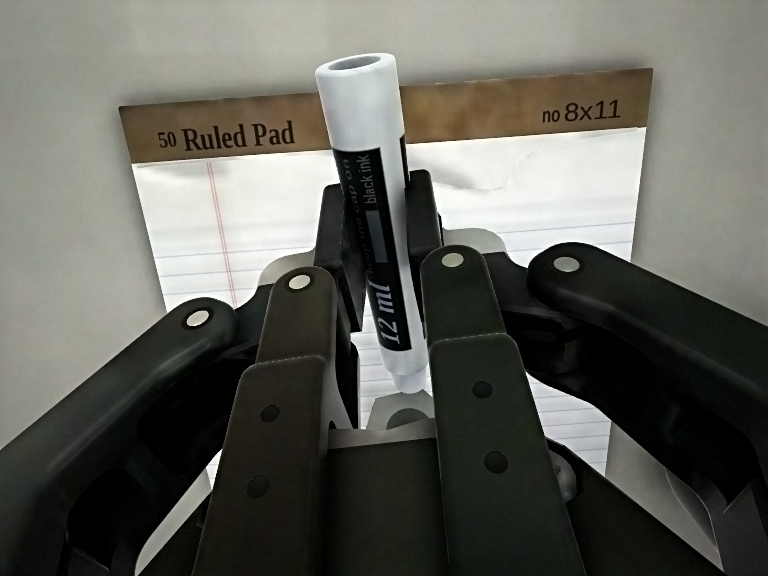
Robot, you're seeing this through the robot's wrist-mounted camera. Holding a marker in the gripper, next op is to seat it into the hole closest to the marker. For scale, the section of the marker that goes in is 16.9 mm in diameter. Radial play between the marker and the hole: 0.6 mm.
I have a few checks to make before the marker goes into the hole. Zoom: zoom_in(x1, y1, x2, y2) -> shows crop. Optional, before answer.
zoom_in(290, 210, 590, 510)
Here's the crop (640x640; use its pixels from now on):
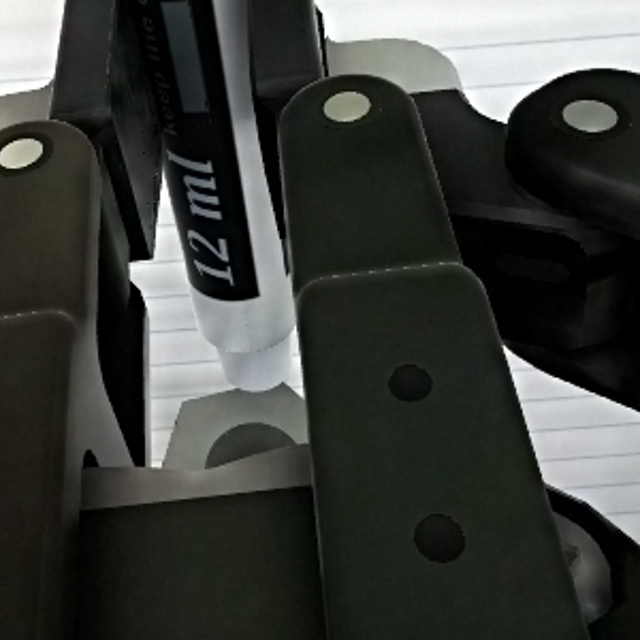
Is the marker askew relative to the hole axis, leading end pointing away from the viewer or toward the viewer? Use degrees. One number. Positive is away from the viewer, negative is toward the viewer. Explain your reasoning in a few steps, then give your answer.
Leading end at [257, 362]
50 mm back along its center line: [214, 122]
If it were straight, that would be at [262, 170]
The difference has a component of 52.9 px away from the viewer
At about 5.65 px/mm, that's 52.9 / 5.65 = 9.4 mm
Its tail end leans asin(9.4 / 50) = 11° that way, so its leading end points toward the viewer
=> -11
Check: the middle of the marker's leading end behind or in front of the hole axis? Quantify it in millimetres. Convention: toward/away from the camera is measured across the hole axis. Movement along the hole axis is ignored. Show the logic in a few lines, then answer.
Leading end at [257, 362], hole at [255, 470]
Gap along the axis ≈ 20.8 mm
Pushed straight in, it lands at [255, 417]
Its miss has a component of 52.3 px away from the viewer
Scale that way ≈ 5.23 px/mm
Offset = 52.3 / 5.23 = 10.0 mm
=> 10.0 mm behind
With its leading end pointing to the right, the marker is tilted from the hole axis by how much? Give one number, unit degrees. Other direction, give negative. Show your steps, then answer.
Leading end at [257, 362]
50 mm back along its center line: [214, 122]
If it were straight, that would be at [262, 170]
The difference has a component of 50.2 px to the left
At about 7.6 px/mm, that's 50.2 / 7.6 = 6.6 mm
Its tail end leans asin(6.6 / 50) = 8° that way, so its leading end points to the right
=> 8
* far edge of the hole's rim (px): [256, 422]
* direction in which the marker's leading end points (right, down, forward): [0.15, 0.78, 0.61]
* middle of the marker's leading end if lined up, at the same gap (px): [257, 418]
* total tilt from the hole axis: 13°
